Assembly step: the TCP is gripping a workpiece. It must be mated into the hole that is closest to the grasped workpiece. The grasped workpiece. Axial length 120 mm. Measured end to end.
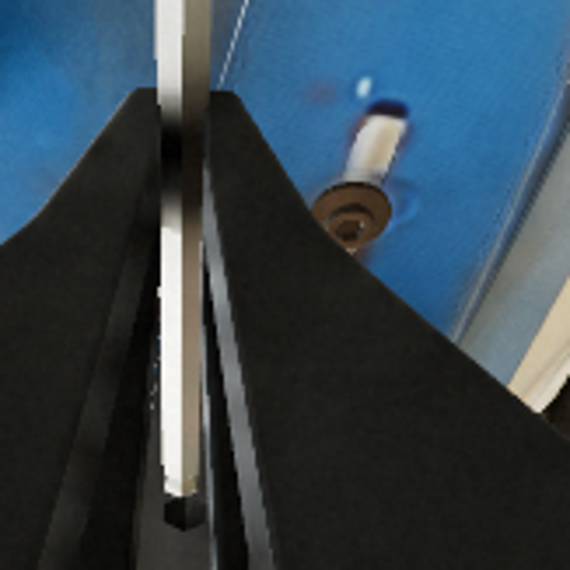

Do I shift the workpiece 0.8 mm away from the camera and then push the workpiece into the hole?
No. Tilt the workpiece's rear end 9° away from the camera, pivoting on its leading end. Then make that move, and slide it straight in.
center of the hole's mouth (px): (184, 513)
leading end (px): (181, 487)
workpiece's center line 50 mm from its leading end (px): (181, 308)
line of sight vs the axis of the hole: 33°
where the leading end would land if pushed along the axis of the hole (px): (181, 517)
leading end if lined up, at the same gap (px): (185, 483)
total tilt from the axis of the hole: 9°
